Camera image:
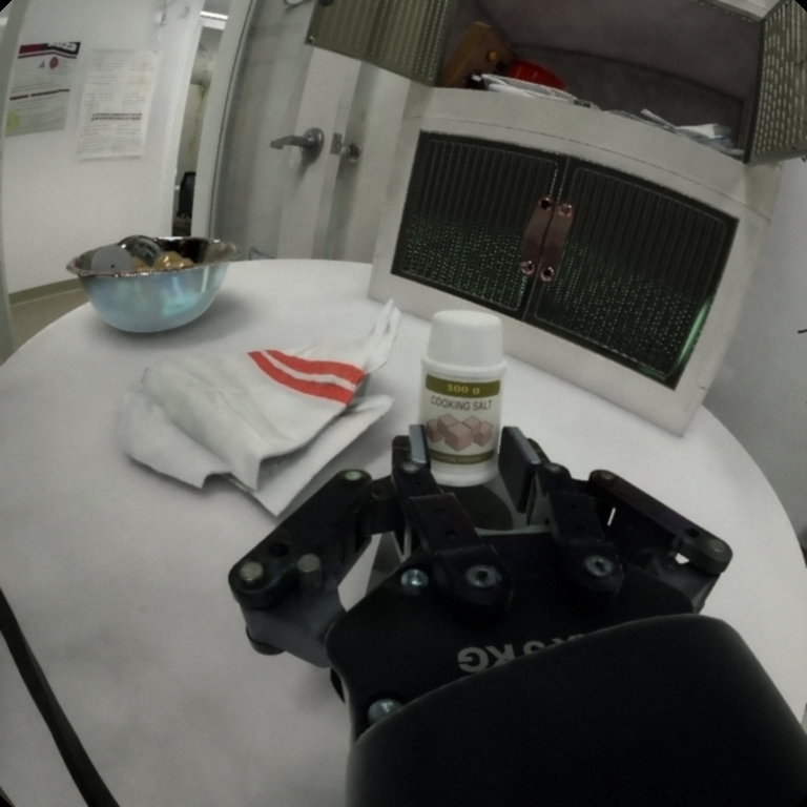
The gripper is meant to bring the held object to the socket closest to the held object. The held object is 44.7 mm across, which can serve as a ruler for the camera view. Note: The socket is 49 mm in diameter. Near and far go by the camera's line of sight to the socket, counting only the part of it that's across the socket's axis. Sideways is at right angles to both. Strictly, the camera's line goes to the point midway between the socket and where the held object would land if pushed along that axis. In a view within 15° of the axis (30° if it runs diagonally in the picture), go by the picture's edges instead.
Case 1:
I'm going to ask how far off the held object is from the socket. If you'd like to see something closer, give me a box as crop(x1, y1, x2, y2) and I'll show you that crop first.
crop(190, 230, 620, 660)
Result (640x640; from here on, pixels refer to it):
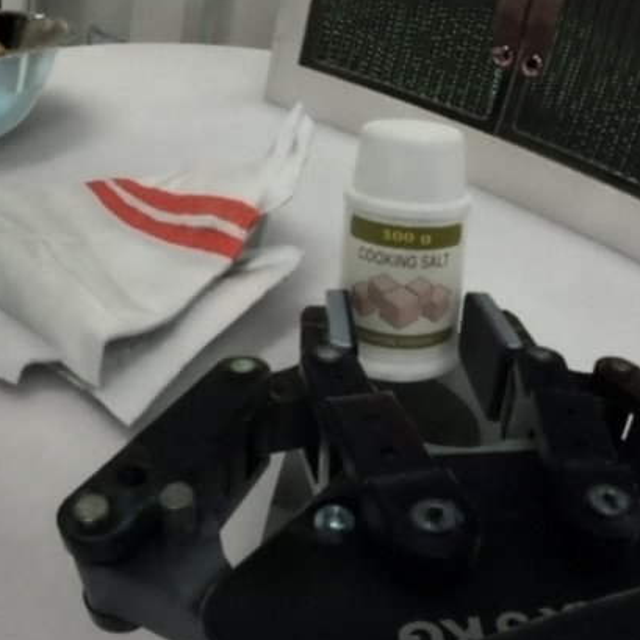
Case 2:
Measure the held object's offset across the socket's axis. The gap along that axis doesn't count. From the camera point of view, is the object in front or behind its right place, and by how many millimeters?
Behind, 10.5 mm
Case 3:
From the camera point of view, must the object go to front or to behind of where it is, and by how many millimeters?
To front, 10.5 mm
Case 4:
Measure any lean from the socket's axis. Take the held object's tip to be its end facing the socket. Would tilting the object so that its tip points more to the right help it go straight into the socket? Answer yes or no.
no
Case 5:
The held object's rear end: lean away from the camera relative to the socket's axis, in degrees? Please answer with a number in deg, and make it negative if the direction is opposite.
6.4
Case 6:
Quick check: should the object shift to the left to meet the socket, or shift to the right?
It should shift to the right.
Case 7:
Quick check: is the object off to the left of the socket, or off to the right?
It's off to the left.
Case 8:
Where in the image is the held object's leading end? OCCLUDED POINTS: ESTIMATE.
[393, 345]
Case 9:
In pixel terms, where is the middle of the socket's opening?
[411, 420]
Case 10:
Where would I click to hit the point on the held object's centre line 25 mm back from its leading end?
[400, 273]
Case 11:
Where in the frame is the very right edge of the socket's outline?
[480, 446]
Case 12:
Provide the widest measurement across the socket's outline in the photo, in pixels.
148
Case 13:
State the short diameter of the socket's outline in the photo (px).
103
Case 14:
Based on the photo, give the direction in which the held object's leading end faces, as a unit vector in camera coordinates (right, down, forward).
[-0.04, 0.93, 0.36]
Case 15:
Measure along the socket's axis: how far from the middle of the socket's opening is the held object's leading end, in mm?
18.3 mm
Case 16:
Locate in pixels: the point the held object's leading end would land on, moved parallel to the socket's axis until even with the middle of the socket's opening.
[378, 386]
